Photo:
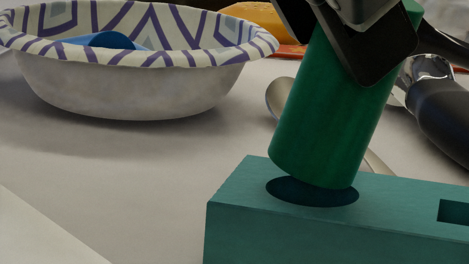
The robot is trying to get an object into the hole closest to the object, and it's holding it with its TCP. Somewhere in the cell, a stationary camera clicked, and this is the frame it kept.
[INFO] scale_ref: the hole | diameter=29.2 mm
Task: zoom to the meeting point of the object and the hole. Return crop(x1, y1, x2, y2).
crop(190, 10, 410, 230)
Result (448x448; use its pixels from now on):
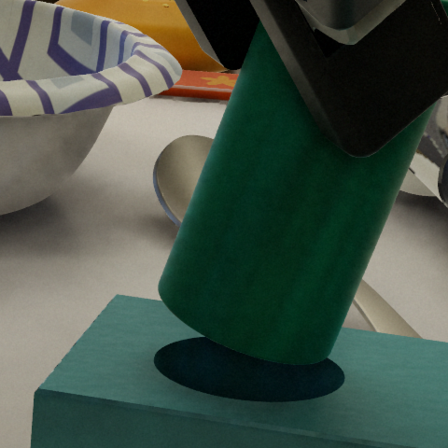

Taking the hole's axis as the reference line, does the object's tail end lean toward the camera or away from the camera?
toward

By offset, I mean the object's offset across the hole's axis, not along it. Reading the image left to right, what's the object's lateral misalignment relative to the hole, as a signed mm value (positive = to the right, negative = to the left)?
-2 mm

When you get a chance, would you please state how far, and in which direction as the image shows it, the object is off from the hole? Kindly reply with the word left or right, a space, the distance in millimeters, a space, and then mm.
left 2 mm

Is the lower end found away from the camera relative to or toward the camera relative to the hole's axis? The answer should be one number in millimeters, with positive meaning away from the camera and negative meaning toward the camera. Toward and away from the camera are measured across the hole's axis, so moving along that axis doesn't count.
+2

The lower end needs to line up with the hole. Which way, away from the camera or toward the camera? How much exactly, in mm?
toward, 2 mm

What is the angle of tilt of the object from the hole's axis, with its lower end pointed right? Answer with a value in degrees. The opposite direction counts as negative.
-15.3

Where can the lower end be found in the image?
(243, 319)

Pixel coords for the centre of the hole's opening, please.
(249, 367)

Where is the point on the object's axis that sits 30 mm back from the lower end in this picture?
(315, 142)

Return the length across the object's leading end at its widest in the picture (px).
186 px

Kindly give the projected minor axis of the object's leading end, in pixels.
65 px

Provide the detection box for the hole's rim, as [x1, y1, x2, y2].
[153, 336, 344, 401]

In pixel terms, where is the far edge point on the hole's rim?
(251, 337)

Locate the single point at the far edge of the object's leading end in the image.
(248, 287)

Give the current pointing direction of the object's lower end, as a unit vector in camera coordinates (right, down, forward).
[-0.33, 0.88, 0.34]

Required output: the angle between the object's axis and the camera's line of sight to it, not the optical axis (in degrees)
69.6°

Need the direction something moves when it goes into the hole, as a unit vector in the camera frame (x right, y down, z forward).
[-0.07, 0.96, 0.28]

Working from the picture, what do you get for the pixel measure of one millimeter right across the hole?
6.6

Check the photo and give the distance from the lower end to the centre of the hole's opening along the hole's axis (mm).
7 mm

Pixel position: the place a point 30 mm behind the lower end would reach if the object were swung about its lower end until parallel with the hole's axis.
(262, 128)

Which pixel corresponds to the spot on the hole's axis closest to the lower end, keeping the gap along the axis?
(253, 325)

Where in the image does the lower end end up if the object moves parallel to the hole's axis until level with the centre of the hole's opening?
(239, 361)
